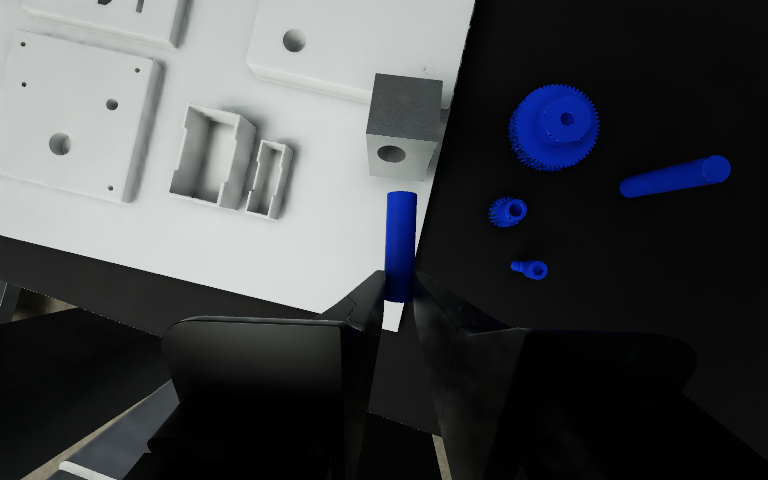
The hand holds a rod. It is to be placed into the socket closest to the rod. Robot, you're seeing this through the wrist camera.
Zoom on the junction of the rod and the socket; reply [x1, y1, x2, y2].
[240, 0, 570, 330]
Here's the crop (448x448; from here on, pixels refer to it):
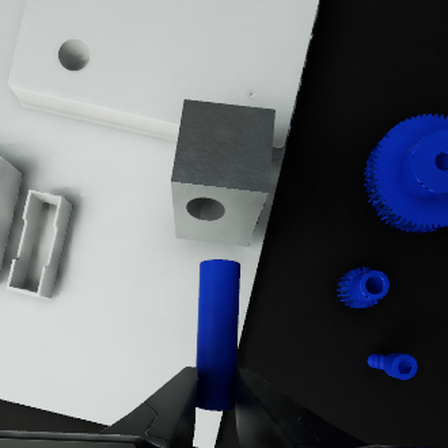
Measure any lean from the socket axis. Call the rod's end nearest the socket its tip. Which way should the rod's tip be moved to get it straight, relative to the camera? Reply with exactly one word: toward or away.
away
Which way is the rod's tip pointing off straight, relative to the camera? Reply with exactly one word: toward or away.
toward
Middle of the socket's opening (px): (205, 209)
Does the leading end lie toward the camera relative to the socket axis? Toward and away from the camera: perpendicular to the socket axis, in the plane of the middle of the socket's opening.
Yes
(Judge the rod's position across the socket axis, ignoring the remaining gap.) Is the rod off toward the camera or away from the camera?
toward the camera
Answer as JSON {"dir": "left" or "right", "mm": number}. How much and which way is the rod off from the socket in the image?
{"dir": "right", "mm": 8.1}
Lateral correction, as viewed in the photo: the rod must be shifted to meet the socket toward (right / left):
Left
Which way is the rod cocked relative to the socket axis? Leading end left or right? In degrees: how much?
Left, 5°
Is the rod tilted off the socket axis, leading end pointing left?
Yes
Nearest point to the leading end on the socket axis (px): (196, 281)
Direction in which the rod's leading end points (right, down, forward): [0.04, -1.00, 0.01]
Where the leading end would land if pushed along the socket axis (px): (229, 179)
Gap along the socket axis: 33.4 mm
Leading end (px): (220, 262)
